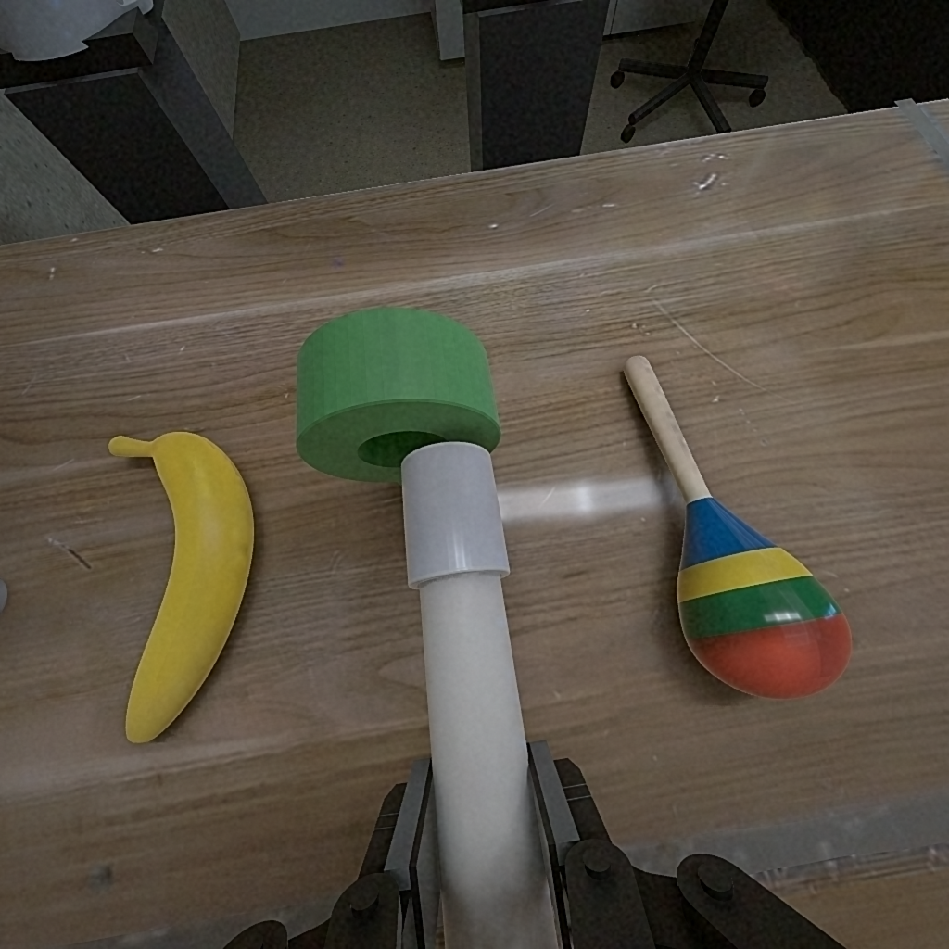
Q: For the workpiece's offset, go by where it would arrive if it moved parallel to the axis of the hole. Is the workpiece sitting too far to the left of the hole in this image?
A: No

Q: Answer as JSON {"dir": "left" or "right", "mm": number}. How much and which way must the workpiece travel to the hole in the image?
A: {"dir": "left", "mm": 15.2}

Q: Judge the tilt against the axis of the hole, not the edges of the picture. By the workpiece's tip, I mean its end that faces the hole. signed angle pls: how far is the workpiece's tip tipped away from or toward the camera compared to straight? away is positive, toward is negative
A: +5.2°

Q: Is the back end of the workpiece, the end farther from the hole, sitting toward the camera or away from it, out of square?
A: Toward the camera
